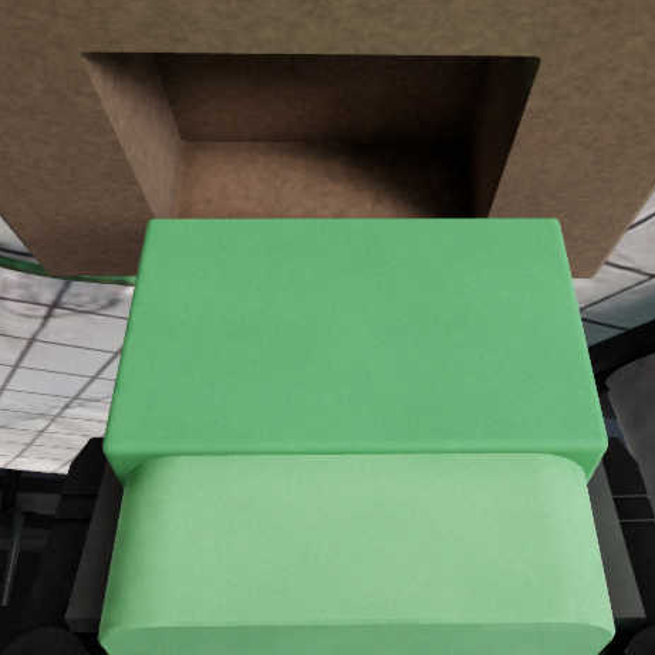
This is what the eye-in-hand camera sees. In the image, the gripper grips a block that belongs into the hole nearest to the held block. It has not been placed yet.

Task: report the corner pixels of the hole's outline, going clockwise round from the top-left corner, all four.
(78,51), (542,56), (476,251), (169,249)

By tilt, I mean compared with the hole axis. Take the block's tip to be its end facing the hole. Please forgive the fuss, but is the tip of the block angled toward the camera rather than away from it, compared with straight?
No

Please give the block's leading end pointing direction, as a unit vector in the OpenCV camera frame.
[-0.01, -0.77, 0.63]

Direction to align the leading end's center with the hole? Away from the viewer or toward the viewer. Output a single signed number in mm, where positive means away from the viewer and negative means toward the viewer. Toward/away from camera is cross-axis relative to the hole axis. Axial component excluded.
-11.2

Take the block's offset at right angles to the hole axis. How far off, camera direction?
11.2 mm too far from the camera.

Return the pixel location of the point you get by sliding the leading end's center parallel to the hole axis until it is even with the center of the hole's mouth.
(353,202)

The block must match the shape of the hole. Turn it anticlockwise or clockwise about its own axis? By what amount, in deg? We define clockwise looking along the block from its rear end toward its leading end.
0°

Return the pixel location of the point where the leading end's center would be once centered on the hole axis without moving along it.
(315,308)

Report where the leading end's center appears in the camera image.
(353,331)

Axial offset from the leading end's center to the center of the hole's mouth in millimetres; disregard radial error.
26.3 mm

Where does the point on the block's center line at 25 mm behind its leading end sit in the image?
(354,461)

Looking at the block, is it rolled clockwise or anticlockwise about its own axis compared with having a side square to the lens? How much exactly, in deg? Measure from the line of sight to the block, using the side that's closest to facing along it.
1° clockwise

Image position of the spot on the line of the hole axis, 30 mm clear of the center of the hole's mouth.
(314,329)

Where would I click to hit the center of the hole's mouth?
(318,172)
